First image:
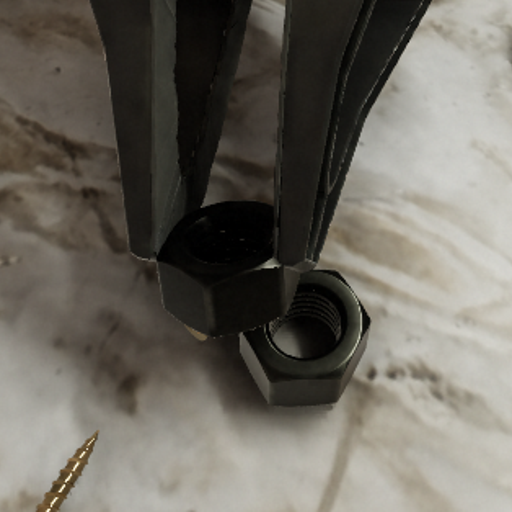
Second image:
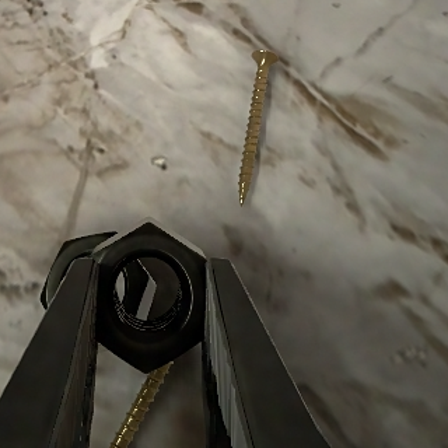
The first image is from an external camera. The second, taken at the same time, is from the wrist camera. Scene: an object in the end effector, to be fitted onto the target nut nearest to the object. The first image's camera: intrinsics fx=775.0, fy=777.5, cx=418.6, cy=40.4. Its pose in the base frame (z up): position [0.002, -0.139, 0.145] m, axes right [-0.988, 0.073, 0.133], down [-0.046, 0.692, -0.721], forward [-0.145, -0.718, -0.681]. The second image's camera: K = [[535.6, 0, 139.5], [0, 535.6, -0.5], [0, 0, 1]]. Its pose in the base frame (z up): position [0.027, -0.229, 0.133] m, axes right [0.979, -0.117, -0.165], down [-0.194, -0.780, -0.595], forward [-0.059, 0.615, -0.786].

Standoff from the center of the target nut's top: 6.6 mm

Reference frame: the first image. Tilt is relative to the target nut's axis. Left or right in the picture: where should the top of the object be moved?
Right

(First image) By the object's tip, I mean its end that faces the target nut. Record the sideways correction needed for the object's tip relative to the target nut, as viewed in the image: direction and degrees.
Left, 4.2°
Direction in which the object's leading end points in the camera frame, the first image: [0.00, 0.93, 0.38]
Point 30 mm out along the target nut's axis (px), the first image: [313, 225]
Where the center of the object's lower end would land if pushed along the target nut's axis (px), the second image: [152, 287]
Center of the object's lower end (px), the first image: [235, 291]
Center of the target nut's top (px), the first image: [306, 320]
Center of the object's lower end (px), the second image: [147, 281]

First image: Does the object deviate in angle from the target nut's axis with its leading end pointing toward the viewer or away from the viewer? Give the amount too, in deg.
22.0° toward
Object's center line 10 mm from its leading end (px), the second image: [147, 294]

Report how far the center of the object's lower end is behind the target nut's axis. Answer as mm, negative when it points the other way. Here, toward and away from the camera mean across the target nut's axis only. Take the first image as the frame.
2.5
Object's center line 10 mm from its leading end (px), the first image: [230, 243]
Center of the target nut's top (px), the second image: [92, 287]
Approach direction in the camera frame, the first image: [-0.13, 0.72, 0.68]
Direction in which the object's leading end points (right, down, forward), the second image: [0.02, 0.28, 0.96]
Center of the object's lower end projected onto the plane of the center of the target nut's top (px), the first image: [236, 310]

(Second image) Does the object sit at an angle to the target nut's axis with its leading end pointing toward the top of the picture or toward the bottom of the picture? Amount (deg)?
20.8° up

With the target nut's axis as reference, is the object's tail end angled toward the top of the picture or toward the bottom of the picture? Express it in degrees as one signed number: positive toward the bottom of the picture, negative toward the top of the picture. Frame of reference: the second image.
20.8
